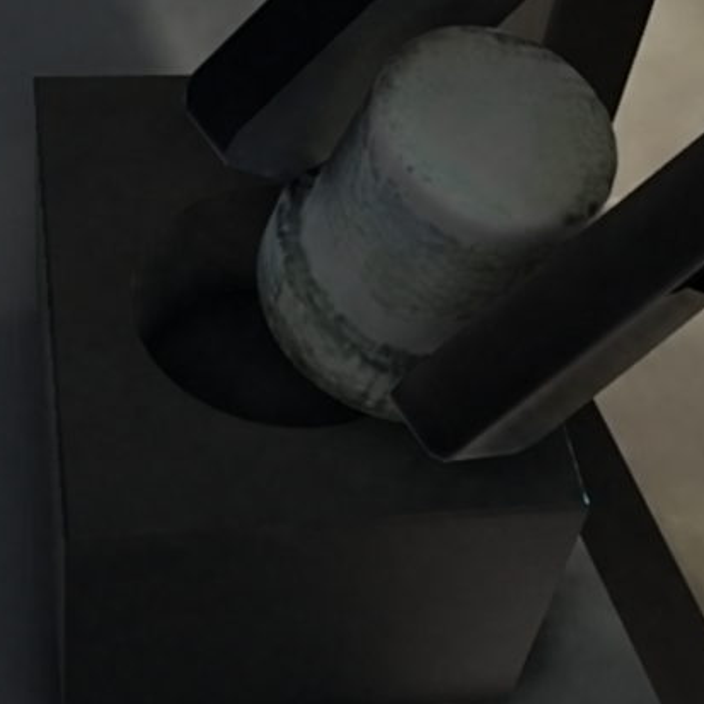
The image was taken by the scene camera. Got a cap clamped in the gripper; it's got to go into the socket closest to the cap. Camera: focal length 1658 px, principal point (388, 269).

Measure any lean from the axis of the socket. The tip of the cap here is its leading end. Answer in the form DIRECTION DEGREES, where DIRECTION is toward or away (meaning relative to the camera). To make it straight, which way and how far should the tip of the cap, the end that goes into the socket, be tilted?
toward 7

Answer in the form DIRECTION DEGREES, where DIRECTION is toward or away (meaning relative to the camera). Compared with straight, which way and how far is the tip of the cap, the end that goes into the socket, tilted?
away 7

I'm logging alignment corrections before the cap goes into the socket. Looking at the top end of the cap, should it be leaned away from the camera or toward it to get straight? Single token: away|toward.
away

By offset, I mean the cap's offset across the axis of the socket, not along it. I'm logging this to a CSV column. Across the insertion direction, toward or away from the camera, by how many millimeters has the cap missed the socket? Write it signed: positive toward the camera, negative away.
1.5

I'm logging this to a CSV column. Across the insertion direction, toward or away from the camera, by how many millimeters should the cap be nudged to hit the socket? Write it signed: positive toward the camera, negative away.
-1.5

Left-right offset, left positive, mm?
-9.2 mm

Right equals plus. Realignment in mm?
-9.2 mm

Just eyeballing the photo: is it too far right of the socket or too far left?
It's too far right.

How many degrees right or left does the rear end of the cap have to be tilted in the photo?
10° left.

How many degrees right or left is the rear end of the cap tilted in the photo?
10° right.
